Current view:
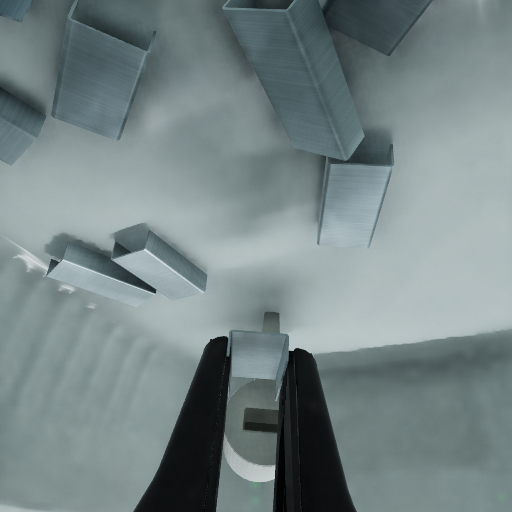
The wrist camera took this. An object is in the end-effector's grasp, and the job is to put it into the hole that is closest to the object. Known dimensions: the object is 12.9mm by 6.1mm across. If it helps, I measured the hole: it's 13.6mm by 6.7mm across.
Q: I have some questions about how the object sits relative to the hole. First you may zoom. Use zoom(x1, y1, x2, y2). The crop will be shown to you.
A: zoom(170, 330, 310, 470)
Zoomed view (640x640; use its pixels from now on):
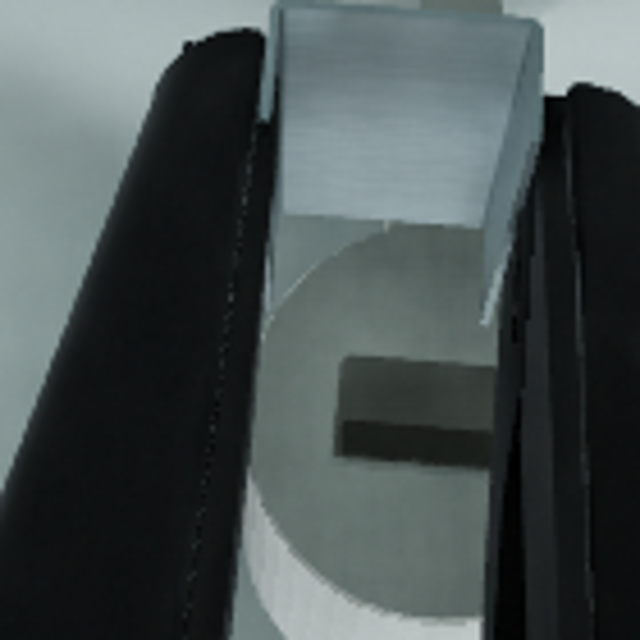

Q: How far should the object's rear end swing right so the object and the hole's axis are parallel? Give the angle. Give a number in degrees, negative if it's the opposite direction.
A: +1

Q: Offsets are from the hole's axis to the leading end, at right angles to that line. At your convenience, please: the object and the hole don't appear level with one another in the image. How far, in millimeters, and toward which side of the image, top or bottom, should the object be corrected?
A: Toward the bottom, 2.4 mm
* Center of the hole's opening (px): [439, 413]
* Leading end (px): [378, 263]
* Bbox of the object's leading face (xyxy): [261, 203, 493, 325]
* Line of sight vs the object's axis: 17 degrees
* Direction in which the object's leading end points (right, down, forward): [-0.05, 0.53, 0.84]
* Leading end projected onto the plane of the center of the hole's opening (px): [359, 374]
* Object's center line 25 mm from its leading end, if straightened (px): [406, 105]
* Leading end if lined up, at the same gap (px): [471, 307]
